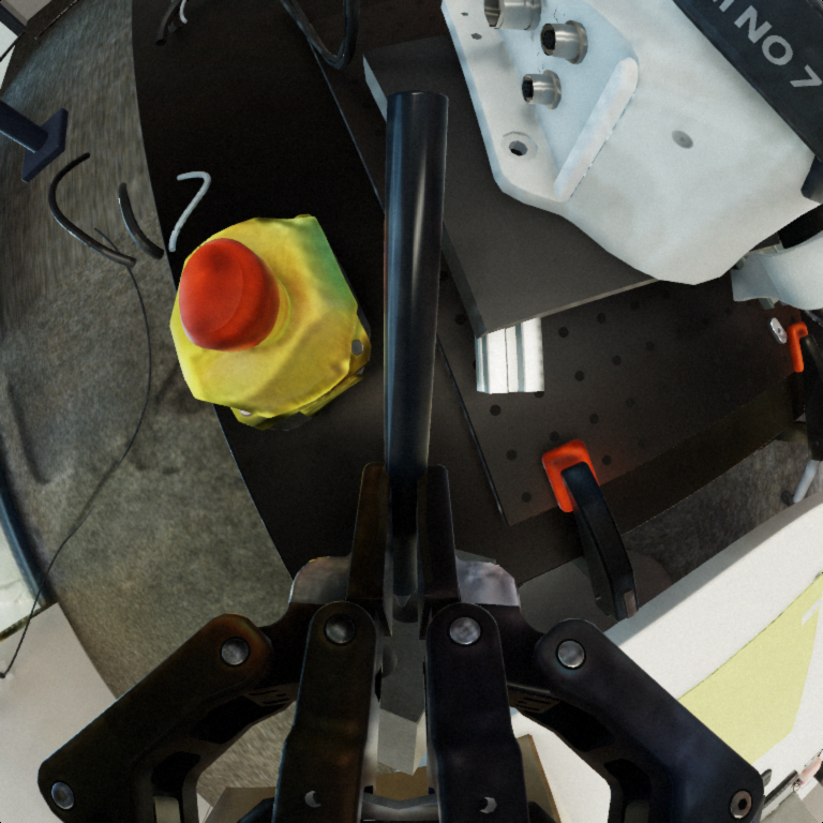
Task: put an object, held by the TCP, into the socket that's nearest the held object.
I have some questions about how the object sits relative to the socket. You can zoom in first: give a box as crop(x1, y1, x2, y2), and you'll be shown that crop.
crop(320, 540, 470, 690)
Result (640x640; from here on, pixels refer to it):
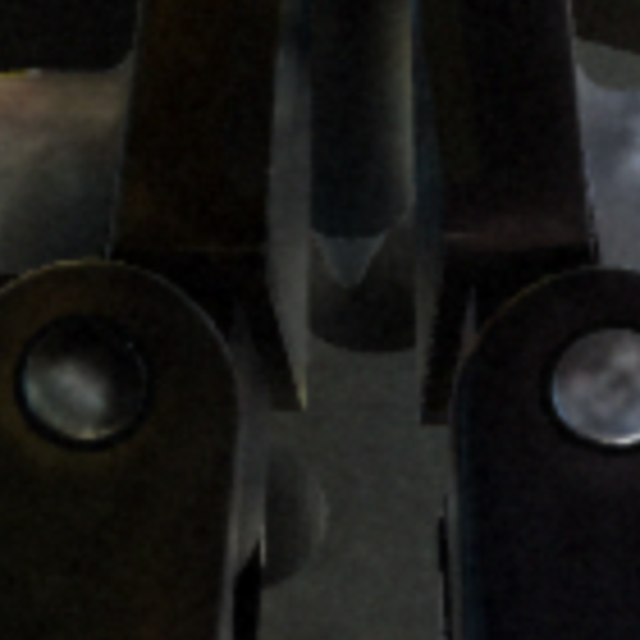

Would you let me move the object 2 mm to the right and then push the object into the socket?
No. Tilt the object's tail end 12 degrees further from the camera, pivoting on its leading end. Then make that move, and slide it straight in.
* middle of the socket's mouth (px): (376, 285)
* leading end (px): (347, 277)
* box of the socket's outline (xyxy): [285, 222, 466, 353]
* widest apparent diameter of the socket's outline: 181 px
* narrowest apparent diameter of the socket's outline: 131 px
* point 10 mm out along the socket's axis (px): (378, 207)
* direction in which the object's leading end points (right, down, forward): [-0.03, 0.84, 0.55]
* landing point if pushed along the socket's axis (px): (347, 300)
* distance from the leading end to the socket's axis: 3 mm
